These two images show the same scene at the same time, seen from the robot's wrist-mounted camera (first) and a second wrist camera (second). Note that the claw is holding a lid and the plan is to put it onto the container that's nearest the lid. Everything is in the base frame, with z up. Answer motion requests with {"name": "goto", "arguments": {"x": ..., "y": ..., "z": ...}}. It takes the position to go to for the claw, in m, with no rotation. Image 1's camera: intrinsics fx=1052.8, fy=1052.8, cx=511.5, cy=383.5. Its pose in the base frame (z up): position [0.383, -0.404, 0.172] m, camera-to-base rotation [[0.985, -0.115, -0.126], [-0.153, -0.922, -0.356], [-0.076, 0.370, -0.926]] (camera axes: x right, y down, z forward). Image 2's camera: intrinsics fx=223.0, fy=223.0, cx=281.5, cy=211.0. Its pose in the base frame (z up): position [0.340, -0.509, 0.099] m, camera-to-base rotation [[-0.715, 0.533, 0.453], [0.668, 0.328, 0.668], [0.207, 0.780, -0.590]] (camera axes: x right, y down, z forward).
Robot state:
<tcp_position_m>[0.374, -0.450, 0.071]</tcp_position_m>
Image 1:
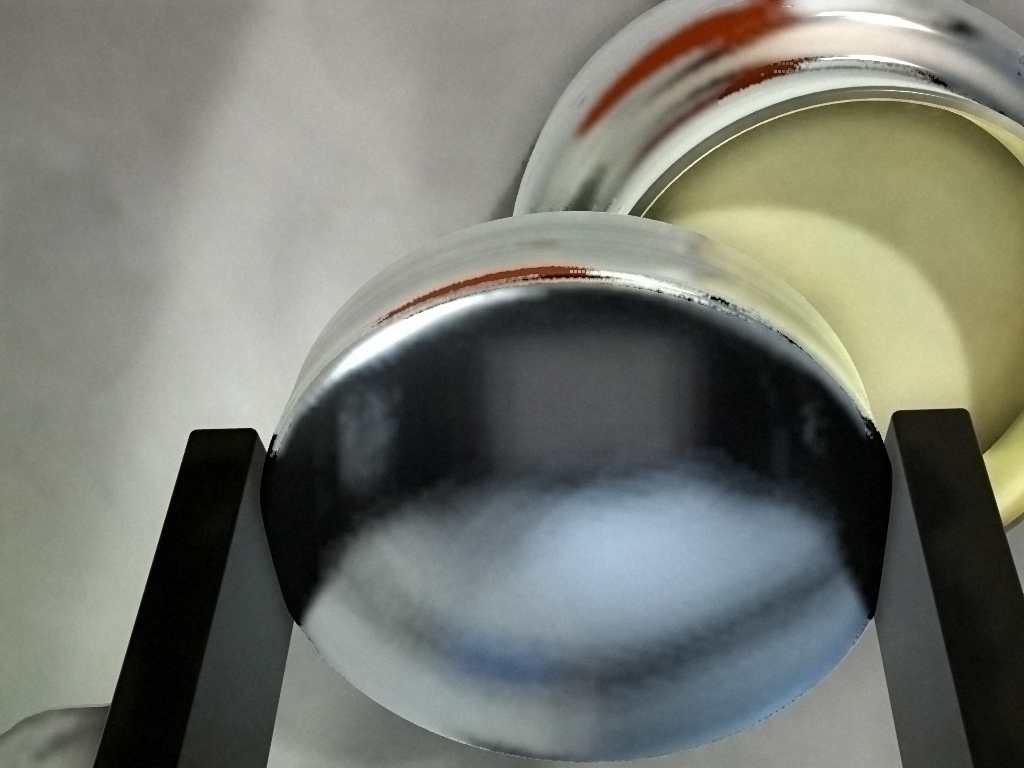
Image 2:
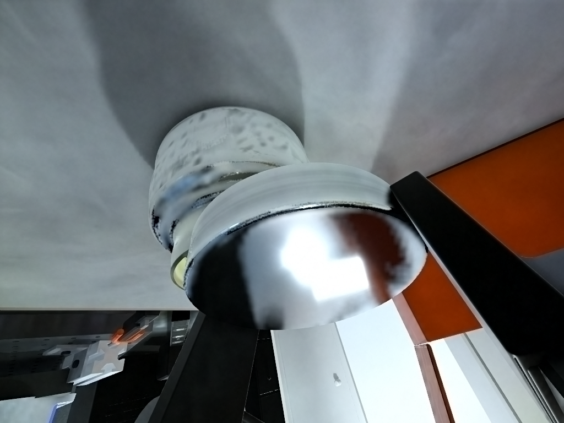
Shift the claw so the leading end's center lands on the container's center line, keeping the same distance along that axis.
{"name": "goto", "arguments": {"x": 0.405, "y": -0.443, "z": 0.071}}
